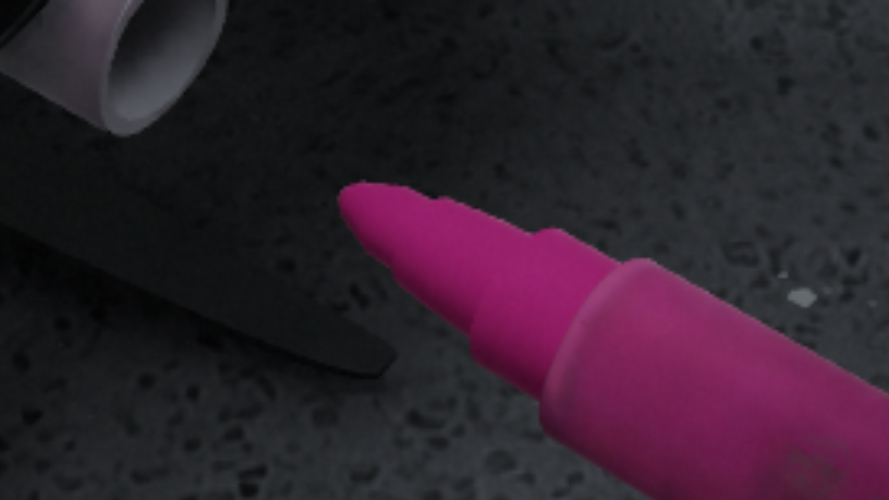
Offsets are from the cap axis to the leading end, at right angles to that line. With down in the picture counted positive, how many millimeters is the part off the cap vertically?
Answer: 3.1 mm

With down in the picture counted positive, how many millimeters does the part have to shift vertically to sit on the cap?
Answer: -3.1 mm

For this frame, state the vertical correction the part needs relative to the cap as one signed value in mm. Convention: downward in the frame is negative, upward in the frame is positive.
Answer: +3.1 mm

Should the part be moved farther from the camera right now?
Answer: No

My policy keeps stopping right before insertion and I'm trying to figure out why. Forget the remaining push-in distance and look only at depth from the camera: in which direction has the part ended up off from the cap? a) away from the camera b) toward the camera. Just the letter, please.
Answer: a

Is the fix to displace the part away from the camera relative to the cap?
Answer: No
